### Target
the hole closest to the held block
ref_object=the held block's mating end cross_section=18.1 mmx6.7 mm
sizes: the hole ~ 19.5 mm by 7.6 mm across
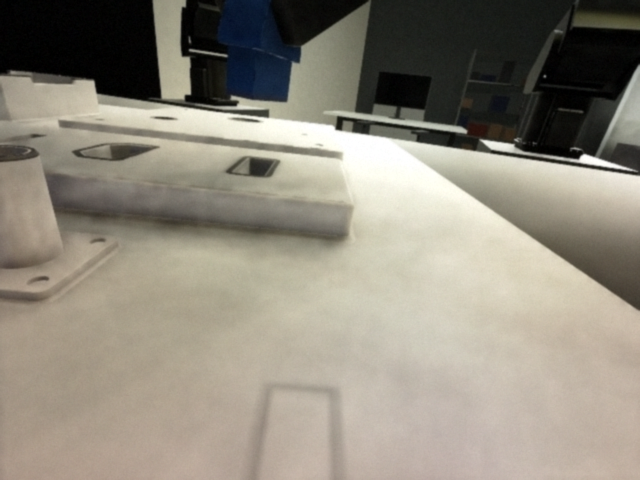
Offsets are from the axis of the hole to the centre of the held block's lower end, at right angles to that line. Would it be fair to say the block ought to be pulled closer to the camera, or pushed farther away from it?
pushed

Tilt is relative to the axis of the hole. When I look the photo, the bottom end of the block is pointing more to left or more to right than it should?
left

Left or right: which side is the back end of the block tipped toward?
Right

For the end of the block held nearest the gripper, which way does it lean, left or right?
right
